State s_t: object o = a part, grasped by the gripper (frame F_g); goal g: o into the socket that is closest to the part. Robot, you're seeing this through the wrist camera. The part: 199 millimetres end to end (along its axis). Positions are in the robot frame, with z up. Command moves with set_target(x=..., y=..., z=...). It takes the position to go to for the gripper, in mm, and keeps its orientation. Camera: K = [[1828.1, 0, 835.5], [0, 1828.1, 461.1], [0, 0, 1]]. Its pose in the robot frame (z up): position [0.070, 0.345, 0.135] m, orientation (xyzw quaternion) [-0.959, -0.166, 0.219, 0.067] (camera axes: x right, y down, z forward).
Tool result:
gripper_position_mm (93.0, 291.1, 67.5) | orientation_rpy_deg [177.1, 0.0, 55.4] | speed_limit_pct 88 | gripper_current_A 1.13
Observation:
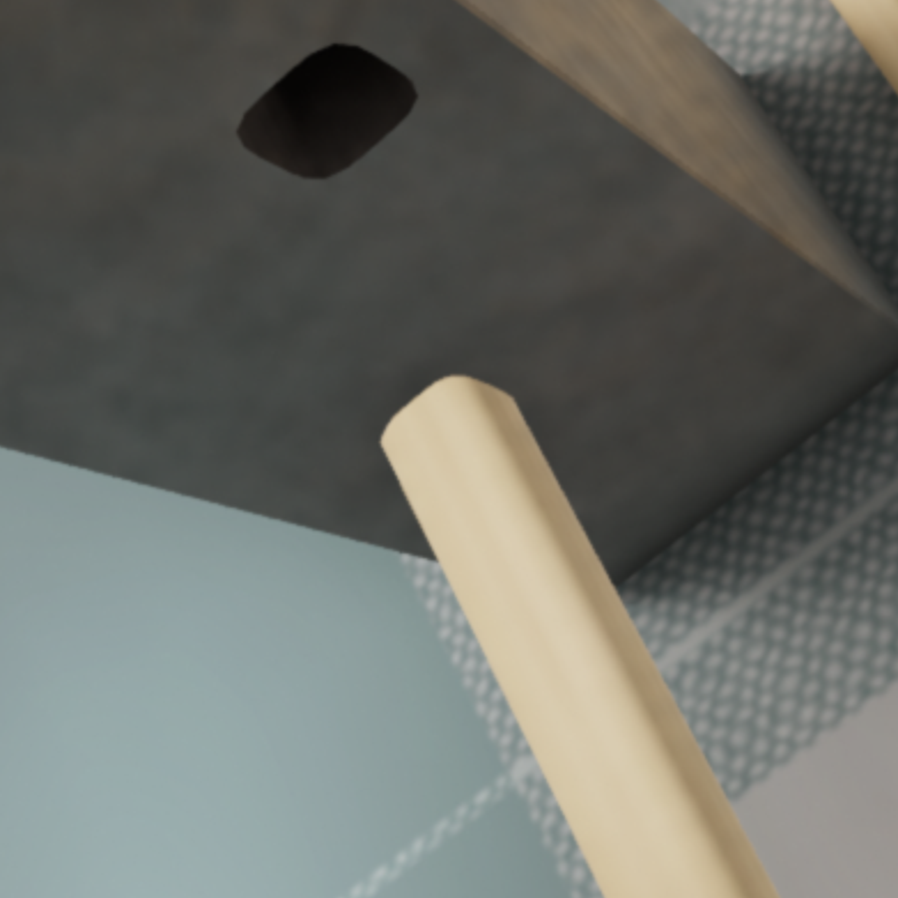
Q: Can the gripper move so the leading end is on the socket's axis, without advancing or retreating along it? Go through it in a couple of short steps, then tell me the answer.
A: Now at (93.0, 291.1, 67.5)
Move by (1.5, 2.1, 0.7)
x: 93.0 + 1.5 = 94.5
y: 291.1 + 2.1 = 293.2
z: 67.5 + 0.7 = 68.2
Answer: set_target(x=94.5, y=293.2, z=68.2)

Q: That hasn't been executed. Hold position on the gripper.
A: set_target(x=93.0, y=291.1, z=67.5)

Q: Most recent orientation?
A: [177.1, 0.0, 55.4]
